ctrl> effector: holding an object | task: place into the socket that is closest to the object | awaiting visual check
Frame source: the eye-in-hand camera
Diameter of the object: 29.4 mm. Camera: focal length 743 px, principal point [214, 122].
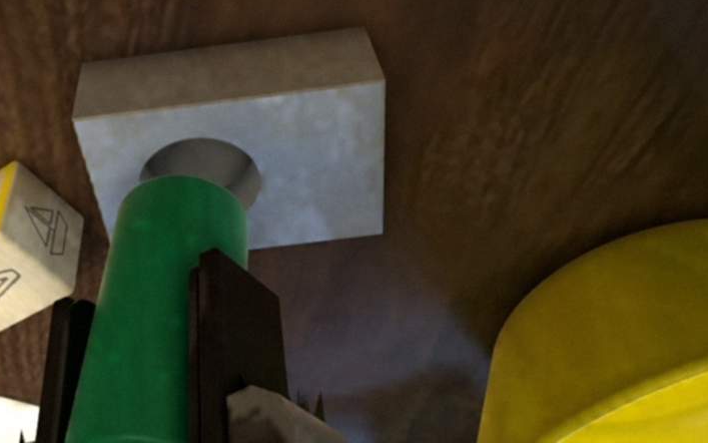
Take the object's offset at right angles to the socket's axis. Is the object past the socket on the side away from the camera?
No
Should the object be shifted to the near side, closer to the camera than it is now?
No
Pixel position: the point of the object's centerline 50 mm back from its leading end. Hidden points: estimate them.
[155, 433]
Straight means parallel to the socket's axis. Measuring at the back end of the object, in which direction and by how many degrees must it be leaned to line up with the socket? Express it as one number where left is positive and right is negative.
-6°
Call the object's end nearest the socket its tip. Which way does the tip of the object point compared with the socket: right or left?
Right
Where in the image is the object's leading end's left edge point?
[118, 218]
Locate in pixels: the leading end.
[183, 221]
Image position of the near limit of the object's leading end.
[181, 172]
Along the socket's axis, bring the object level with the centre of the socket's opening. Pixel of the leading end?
[182, 164]
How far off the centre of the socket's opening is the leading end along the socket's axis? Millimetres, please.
19 mm
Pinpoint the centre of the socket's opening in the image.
[199, 185]
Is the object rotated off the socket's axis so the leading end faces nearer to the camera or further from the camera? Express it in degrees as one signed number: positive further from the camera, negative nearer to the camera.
-1
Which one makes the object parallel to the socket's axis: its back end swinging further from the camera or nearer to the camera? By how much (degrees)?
Nearer, 1°
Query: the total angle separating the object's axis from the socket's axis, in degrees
6°
